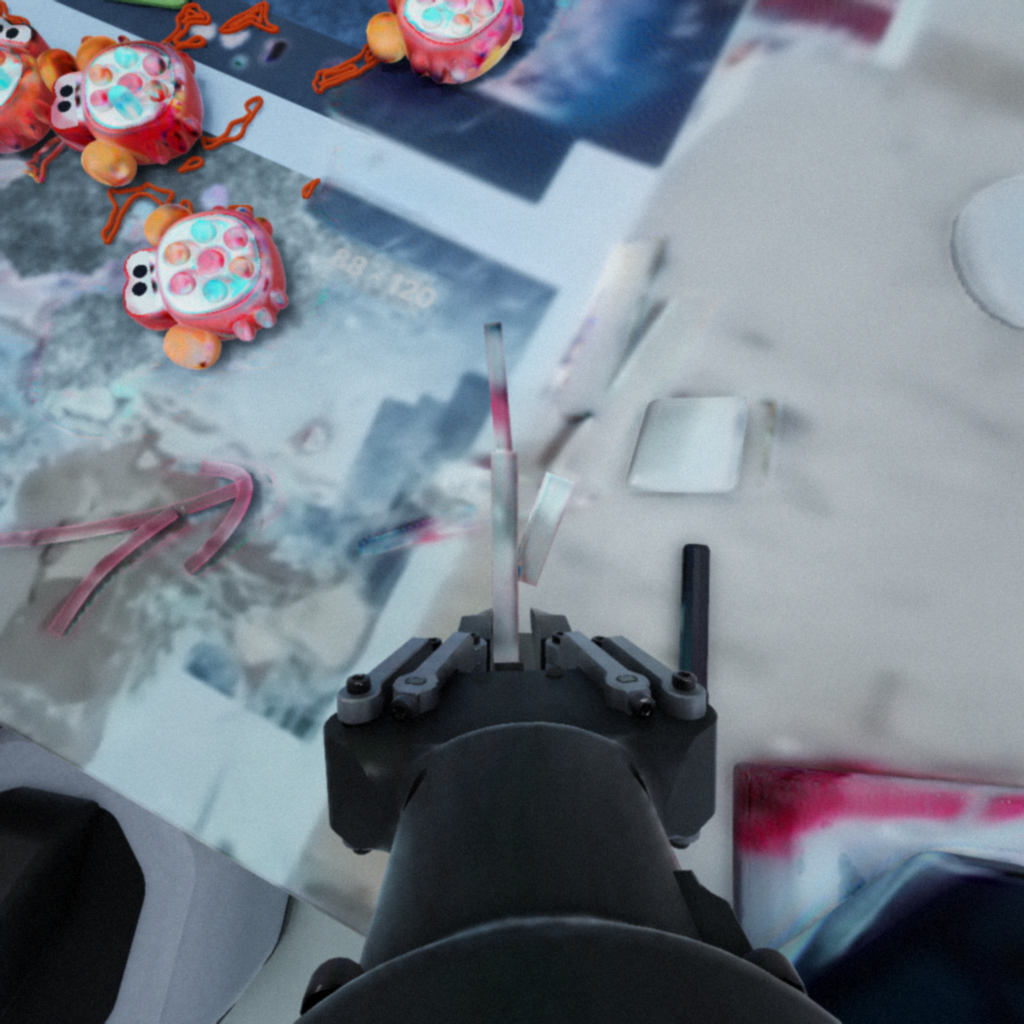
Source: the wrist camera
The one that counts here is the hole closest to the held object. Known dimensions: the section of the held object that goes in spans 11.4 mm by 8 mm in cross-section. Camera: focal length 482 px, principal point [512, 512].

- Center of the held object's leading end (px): [505, 658]
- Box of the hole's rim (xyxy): [494, 662, 524, 675]
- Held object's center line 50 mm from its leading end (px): [502, 550]
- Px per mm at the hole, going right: 2.2
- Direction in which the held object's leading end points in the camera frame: [0.02, 0.98, 0.18]
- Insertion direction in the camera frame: [-0.05, 0.97, 0.24]
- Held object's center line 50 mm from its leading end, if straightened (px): [510, 553]
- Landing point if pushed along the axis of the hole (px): [505, 669]
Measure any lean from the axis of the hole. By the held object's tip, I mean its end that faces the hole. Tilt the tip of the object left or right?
Left
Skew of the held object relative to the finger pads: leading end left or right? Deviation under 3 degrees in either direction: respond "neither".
neither
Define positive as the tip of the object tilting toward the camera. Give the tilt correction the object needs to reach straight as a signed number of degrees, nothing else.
-4
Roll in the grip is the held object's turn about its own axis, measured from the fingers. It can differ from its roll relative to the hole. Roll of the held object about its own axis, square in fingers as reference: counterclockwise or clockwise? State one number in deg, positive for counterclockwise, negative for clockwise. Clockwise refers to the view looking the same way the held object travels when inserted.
3
